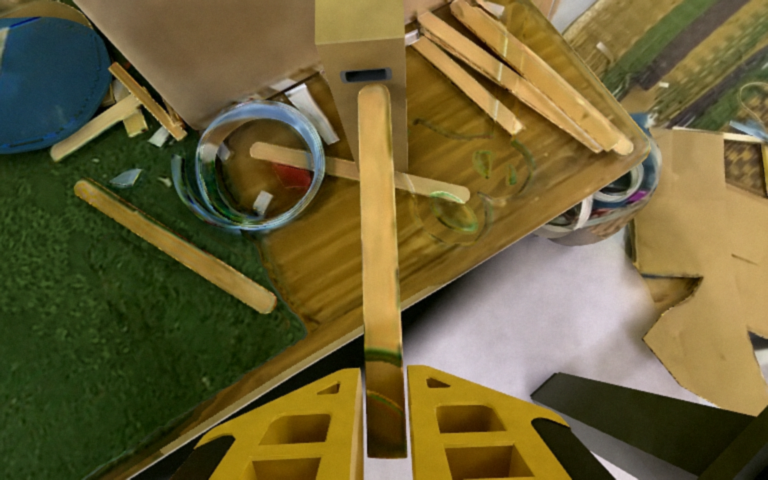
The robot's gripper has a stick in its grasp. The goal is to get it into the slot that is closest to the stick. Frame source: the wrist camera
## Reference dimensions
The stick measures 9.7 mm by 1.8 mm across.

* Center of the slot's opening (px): (366, 75)
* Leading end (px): (373, 84)
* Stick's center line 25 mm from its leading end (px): (376, 161)
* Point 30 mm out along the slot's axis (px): (368, 166)
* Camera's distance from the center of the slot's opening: 12.7 cm
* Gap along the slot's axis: 3 mm
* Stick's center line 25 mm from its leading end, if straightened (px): (375, 160)
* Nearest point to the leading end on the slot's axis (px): (366, 85)

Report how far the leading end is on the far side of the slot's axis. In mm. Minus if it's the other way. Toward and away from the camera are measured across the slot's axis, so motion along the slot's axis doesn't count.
-1

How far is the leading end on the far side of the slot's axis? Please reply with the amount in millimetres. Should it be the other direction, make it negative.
-1

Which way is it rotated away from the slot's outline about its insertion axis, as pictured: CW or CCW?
CCW

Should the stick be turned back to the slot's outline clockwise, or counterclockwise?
clockwise

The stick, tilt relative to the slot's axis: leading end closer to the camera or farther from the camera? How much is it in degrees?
0°

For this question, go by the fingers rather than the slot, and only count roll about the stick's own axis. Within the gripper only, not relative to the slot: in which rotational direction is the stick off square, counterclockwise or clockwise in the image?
Counterclockwise
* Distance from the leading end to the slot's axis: 2 mm
